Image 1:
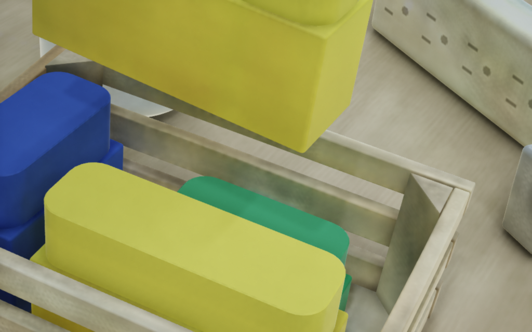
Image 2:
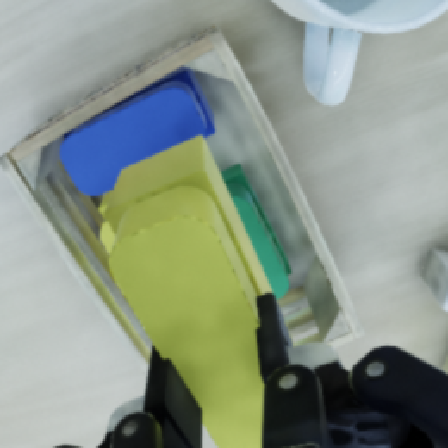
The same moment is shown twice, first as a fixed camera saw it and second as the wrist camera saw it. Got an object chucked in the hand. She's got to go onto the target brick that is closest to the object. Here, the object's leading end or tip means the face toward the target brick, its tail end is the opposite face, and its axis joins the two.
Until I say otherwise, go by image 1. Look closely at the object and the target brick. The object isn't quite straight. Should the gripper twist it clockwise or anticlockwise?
anticlockwise

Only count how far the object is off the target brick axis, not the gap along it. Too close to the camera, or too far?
Too far.

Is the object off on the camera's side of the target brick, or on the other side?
the other side

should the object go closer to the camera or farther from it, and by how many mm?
closer to the camera, 8.2 mm

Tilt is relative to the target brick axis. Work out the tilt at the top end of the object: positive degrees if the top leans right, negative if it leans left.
+2°

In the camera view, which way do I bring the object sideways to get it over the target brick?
To the right
